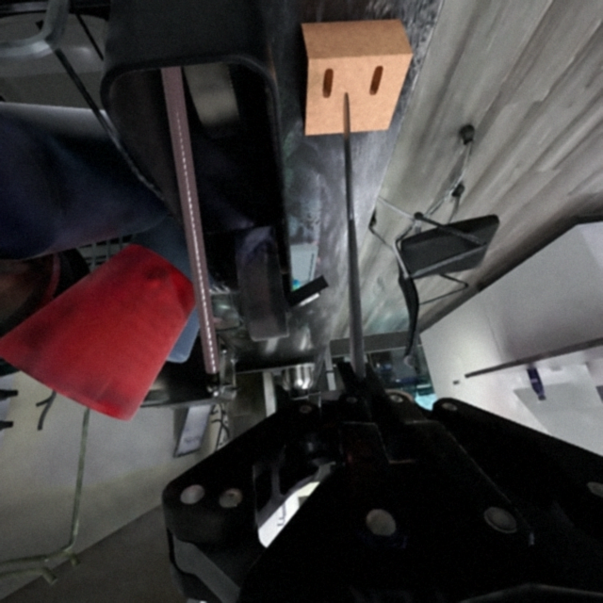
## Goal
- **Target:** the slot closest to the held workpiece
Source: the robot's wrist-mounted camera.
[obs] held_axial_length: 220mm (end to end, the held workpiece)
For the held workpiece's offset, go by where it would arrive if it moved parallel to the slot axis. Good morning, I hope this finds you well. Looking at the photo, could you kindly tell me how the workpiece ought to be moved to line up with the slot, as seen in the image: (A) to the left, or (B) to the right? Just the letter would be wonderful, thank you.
A
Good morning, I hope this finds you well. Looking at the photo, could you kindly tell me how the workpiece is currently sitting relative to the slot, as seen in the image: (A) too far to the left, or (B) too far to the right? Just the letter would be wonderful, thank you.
B
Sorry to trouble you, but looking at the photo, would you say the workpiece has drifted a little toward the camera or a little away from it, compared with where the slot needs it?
toward
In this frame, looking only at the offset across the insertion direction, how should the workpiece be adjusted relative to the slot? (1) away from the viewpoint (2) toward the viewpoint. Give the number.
1
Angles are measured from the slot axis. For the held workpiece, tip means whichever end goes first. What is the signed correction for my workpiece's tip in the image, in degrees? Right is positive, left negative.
-7.6°
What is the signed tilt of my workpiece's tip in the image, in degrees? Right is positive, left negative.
7.6°
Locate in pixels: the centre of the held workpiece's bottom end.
(345, 96)
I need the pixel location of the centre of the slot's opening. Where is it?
(327, 84)
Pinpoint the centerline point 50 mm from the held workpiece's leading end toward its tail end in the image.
(348, 153)
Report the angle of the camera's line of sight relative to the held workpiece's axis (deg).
37.6°
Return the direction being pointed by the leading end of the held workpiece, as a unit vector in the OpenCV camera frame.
[0.01, -0.94, 0.34]
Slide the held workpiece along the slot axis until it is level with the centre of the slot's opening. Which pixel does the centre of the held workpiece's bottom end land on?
(339, 71)
